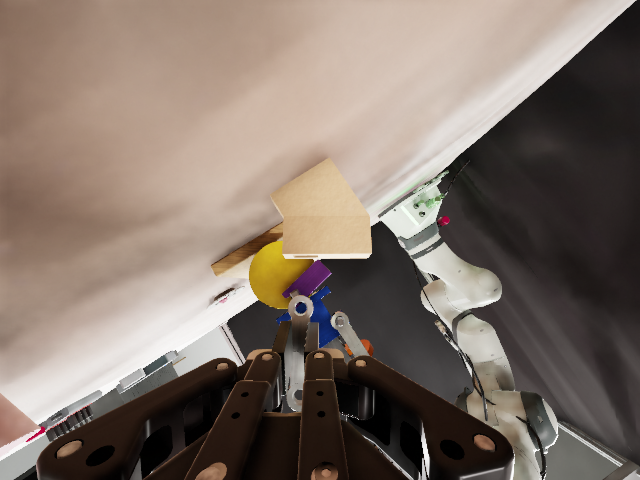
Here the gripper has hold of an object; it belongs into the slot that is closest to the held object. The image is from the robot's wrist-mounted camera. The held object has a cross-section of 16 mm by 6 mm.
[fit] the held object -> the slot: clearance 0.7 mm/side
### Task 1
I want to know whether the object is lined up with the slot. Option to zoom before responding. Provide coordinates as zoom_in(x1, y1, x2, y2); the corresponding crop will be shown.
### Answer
zoom_in(230, 180, 400, 350)
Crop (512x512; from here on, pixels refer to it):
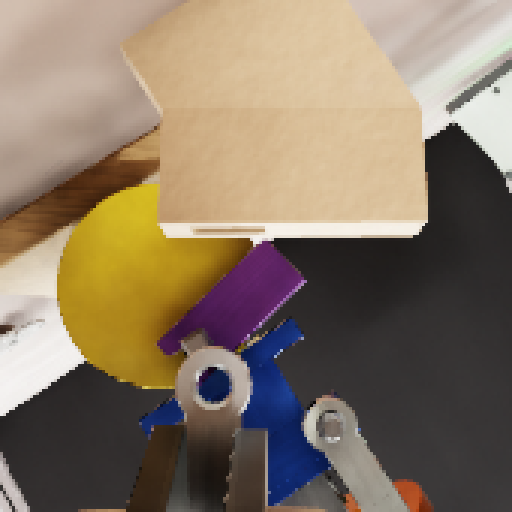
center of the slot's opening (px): (228, 230)
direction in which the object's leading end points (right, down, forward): [0.00, -0.98, 0.18]
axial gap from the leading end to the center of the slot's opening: 0.0267 m
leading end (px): (214, 347)
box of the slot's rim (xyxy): [189, 226, 266, 234]
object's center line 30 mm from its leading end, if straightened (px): (211, 496)
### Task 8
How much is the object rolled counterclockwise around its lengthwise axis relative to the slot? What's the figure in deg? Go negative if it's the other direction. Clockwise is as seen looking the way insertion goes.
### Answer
-0.7
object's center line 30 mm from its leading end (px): (212, 493)
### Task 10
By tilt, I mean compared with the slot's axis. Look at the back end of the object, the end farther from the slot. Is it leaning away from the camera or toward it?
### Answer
Away
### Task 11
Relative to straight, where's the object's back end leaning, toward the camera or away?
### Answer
It's leaning away from the camera.
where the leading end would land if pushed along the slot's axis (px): (216, 226)
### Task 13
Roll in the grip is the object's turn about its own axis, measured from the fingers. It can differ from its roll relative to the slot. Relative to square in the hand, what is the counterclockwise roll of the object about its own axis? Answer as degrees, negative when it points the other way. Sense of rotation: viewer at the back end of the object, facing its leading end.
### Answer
0.3
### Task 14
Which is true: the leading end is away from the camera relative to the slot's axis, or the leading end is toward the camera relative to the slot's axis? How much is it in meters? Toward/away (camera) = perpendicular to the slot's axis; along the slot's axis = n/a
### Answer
Can't tell exactly from this view: somewhere between 0.0060 m toward and 0.0080 m away. A closer look or another angle would help.
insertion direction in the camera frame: [0.00, -0.96, 0.28]
